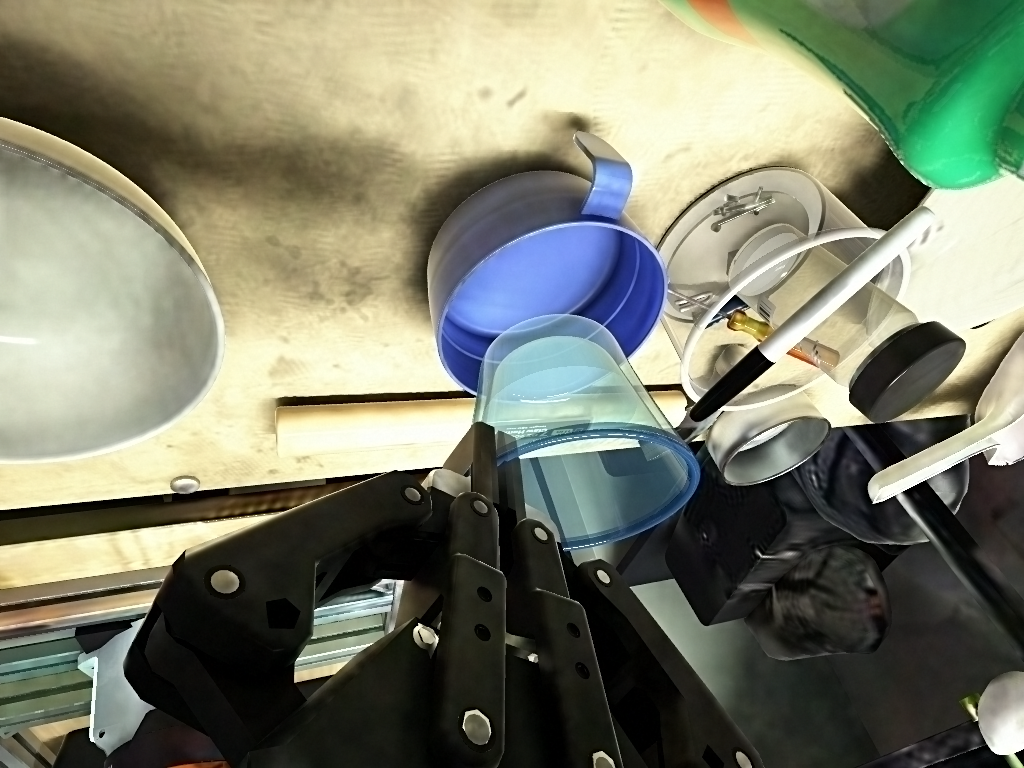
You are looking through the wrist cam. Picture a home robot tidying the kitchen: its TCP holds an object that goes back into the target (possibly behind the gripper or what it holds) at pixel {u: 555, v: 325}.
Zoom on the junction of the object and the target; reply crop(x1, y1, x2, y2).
crop(270, 90, 810, 630)
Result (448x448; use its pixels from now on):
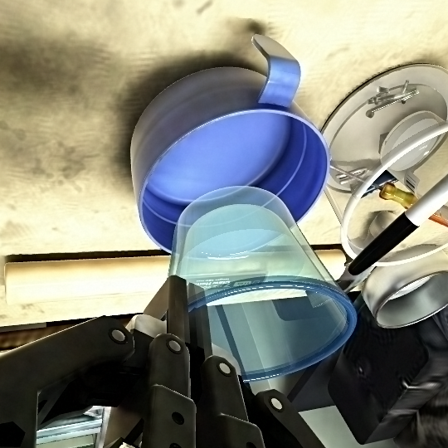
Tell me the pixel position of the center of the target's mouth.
(237, 195)
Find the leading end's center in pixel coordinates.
(231, 222)
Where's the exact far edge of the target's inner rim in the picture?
(259, 246)
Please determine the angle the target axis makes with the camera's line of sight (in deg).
48
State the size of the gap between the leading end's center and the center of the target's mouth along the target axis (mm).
33.9
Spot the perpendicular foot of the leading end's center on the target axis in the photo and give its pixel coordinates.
(258, 241)
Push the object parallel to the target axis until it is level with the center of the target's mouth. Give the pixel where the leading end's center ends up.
(210, 175)
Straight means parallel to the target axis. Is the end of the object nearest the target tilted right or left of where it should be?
right
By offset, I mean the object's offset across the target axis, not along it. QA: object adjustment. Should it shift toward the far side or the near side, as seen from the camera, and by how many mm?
Far side, 22.0 mm
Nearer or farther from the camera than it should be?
nearer
